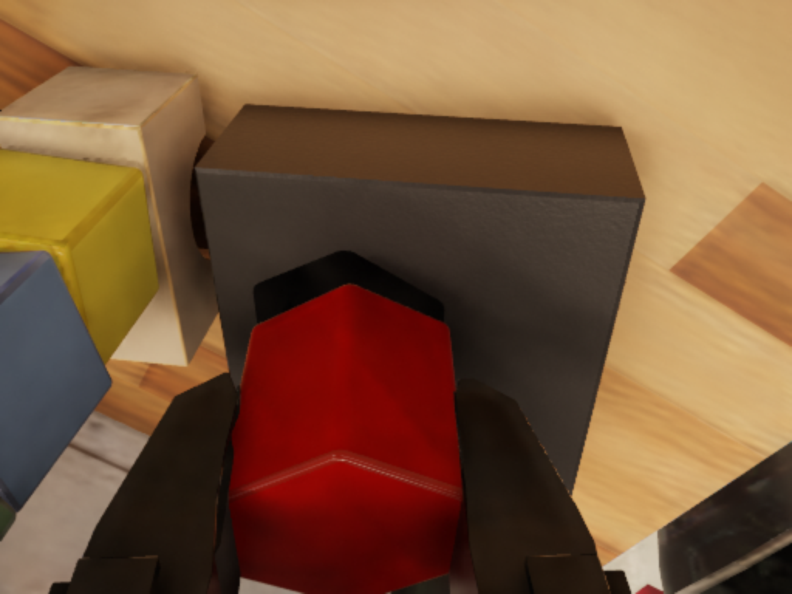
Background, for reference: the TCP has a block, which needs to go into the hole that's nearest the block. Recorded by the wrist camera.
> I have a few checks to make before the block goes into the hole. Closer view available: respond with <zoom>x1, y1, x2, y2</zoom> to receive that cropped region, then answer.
<zoom>60, 120, 510, 570</zoom>
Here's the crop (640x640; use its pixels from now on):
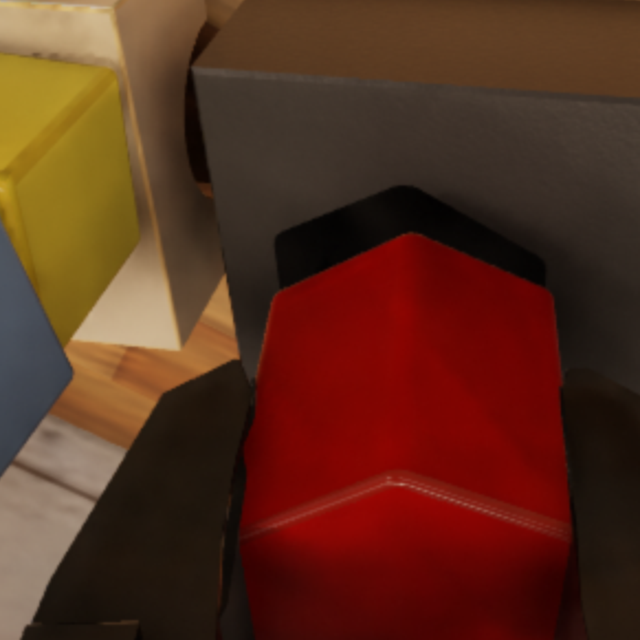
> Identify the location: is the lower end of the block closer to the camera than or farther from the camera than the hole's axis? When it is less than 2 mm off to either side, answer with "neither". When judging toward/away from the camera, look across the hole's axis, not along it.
neither
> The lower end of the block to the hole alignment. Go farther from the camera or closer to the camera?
Farther
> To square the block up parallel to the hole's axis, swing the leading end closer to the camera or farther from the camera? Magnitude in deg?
Farther, 1°
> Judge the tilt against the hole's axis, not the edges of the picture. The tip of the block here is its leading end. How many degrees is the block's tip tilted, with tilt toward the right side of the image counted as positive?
-10°
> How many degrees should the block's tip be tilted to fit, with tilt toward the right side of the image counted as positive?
10°
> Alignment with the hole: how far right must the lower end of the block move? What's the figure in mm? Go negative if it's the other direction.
-2.1
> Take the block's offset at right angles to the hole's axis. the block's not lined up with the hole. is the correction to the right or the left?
to the left
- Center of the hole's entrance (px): (410,309)
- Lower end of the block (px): (415,347)
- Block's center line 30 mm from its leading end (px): (415,527)
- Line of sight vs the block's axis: 45°
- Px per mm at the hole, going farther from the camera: 5.1
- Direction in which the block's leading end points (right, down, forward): [-0.05, -0.64, 0.77]
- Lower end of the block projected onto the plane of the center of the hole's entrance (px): (425,306)
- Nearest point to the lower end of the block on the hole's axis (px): (399,349)
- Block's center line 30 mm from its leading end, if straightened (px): (371,516)
